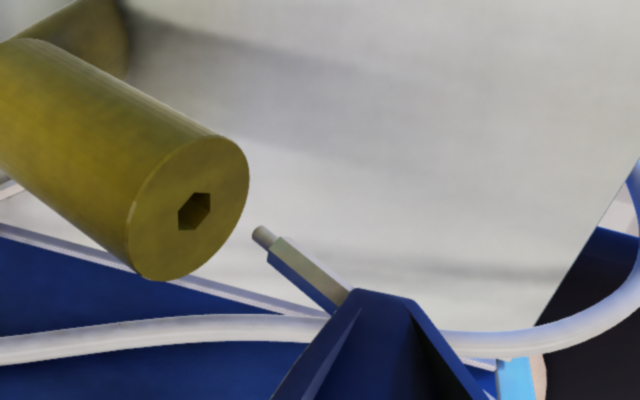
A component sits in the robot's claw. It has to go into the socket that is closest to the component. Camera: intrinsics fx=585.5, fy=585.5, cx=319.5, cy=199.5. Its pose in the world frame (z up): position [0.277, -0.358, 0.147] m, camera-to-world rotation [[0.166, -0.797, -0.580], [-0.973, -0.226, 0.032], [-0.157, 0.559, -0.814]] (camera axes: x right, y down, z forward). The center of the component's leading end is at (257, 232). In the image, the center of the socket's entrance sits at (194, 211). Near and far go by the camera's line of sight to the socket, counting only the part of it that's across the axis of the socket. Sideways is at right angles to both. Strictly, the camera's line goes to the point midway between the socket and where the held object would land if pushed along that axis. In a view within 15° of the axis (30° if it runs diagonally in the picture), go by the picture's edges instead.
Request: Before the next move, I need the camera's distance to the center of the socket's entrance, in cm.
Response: 10.8 cm
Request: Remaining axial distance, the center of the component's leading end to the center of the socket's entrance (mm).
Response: 14.3 mm
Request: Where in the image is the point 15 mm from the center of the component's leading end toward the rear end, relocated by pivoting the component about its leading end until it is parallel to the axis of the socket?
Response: (328, 275)
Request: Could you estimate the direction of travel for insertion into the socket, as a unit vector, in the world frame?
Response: [-0.05, 0.87, -0.48]
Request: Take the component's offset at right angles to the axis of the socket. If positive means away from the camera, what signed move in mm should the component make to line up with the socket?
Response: +1.6 mm
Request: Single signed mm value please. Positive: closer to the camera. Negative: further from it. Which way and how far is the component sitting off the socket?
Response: 1.6
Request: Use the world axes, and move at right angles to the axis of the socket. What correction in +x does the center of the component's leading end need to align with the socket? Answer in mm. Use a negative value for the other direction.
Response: -3.1
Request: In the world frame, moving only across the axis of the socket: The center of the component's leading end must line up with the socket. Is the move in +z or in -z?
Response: +z
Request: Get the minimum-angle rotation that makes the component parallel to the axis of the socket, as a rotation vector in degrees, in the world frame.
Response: [5, 2, 4]
